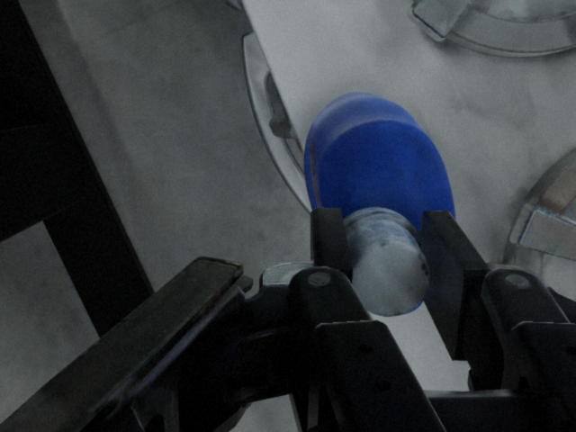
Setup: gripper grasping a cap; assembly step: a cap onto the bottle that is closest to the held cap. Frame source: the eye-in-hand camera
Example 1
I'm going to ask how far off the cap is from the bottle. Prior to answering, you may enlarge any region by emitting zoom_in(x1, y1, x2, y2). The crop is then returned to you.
zoom_in(270, 160, 440, 330)
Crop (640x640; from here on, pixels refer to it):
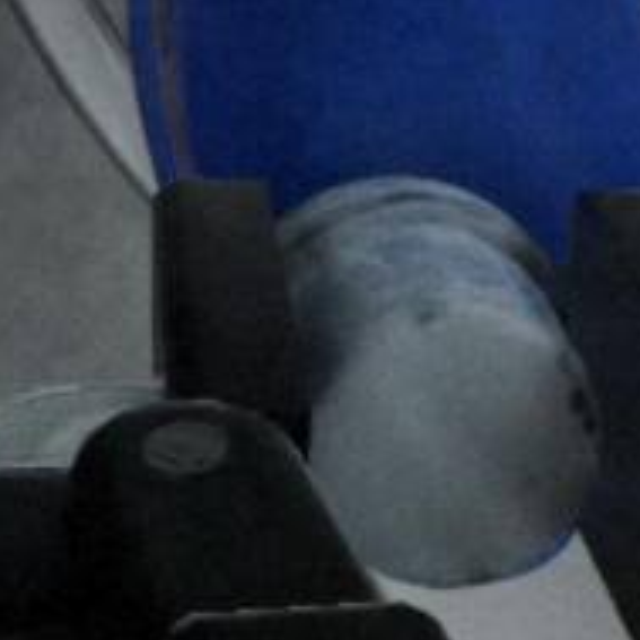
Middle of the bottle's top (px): (483, 288)
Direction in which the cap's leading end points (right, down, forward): [-0.04, -0.21, 0.98]
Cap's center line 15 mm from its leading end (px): (428, 406)
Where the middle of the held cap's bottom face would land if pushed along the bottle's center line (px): (381, 328)

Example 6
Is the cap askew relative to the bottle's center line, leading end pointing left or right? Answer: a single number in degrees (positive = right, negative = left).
-4.3

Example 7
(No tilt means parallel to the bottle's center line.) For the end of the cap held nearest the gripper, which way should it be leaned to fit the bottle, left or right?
left

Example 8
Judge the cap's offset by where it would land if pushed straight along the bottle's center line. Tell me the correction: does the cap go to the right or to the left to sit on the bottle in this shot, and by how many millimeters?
To the right, 7.5 millimeters

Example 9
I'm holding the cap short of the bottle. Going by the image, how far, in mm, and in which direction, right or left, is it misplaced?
7.5 mm, left
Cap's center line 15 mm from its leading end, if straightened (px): (411, 403)

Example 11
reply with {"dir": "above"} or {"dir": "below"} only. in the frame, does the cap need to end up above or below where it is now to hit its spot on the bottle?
{"dir": "above"}
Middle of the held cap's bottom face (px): (389, 347)
